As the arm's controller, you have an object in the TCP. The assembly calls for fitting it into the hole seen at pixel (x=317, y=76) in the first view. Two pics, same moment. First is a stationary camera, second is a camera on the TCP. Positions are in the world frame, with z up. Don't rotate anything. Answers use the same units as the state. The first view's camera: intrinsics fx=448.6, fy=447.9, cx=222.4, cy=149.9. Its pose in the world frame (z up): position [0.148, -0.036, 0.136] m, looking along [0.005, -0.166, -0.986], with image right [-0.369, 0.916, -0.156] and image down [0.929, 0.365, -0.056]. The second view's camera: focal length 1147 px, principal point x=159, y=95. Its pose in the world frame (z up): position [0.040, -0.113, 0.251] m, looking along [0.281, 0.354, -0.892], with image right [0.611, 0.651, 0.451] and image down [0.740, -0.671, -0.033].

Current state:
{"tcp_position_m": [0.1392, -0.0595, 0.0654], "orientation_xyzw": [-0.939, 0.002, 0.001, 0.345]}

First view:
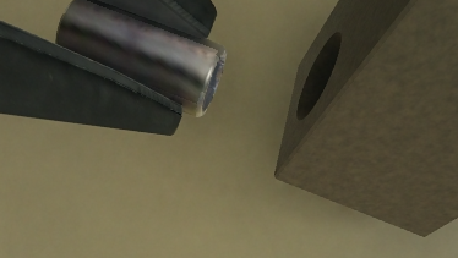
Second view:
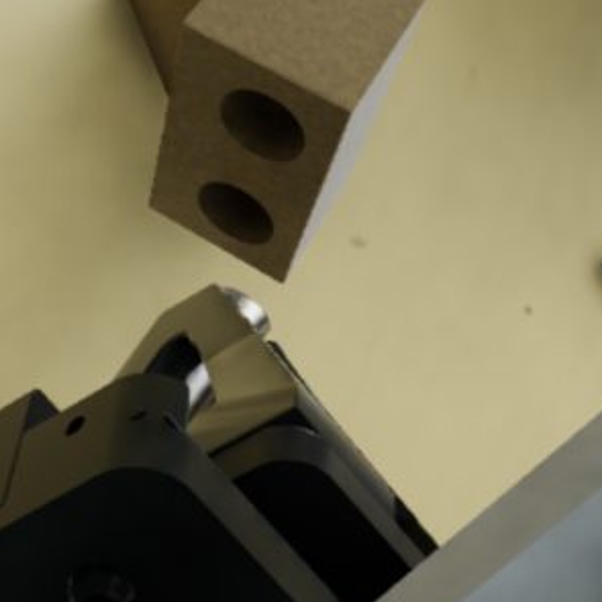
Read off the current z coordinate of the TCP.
0.0654

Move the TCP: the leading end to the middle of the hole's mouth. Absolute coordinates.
[0.1301, -0.0447, 0.0542]

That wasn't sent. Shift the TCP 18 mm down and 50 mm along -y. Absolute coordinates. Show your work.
Now at [0.1392, -0.0595, 0.0654]
Move by [0.0000, -0.0500, -0.0180]
x: 0.1392 + 0.0000 = 0.1392
y: -0.0595 - 0.0500 = -0.1095
z: 0.0654 - 0.0180 = 0.0474
Final answer: [0.1392, -0.1095, 0.0474]
